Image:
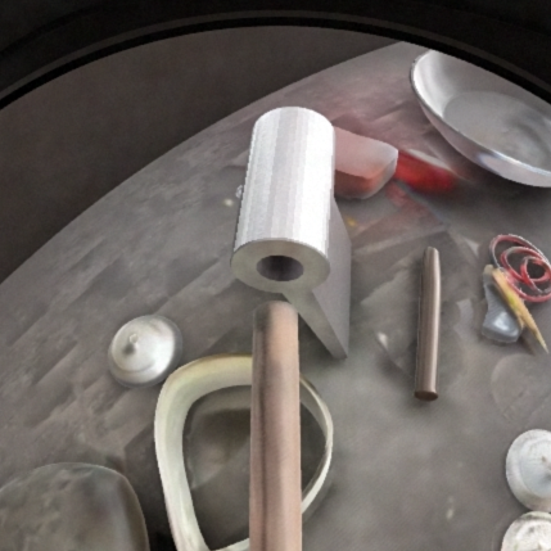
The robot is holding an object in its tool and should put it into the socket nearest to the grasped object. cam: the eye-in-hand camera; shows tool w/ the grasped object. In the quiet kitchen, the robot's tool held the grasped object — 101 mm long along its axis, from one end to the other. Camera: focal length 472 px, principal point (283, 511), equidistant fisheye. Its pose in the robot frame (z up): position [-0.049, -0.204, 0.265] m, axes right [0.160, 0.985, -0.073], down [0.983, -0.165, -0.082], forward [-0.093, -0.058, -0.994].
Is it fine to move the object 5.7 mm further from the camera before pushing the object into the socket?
Not yet. That move goes the wrong way. Tilt the object's rear end 4° to the left and 8° further from the camera, pivoting on its leading end. Move the object 5.7 mm nearer to the camera. Then push it straight in.
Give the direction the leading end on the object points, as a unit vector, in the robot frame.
[-0.98, 0.14, -0.13]
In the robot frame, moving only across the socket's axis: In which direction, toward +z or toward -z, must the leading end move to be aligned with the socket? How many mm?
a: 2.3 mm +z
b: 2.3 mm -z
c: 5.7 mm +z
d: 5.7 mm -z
c
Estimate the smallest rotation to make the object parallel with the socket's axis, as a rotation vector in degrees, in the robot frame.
[2, 7, -5]
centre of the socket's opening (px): (280, 268)
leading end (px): (275, 313)
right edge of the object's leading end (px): (297, 314)
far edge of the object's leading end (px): (274, 325)
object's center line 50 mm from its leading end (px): (275, 508)
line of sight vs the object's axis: 54°
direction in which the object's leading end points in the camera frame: [-0.01, -0.98, 0.21]
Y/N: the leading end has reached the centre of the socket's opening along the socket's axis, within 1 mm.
no
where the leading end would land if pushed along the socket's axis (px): (278, 280)
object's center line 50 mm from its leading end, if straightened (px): (258, 512)
